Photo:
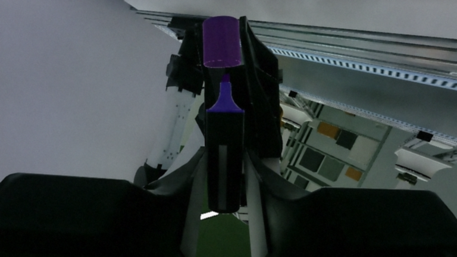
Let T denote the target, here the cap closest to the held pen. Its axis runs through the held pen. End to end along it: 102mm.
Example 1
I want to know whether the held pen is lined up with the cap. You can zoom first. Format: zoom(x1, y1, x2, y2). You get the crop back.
zoom(170, 30, 270, 130)
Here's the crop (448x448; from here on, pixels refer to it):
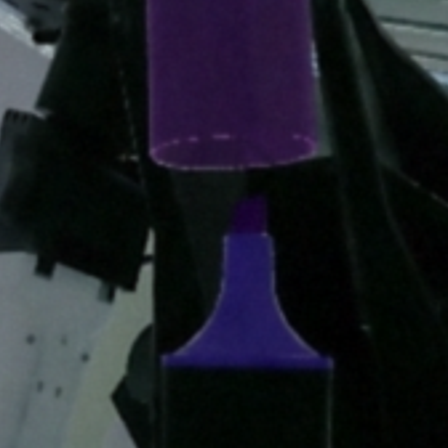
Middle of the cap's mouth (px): (234, 152)
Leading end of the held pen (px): (250, 195)
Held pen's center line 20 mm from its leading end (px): (248, 320)
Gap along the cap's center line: 7.1 mm
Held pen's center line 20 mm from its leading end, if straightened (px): (254, 318)
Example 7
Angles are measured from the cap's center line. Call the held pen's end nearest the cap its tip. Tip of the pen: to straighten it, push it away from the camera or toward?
Away
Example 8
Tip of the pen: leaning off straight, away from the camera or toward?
Toward
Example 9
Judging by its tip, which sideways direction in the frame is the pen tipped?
Right
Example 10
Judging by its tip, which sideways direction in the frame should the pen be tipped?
Left
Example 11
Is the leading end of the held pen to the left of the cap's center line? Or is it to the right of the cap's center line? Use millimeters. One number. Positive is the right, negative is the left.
2.3
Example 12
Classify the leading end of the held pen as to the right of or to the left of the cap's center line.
Right
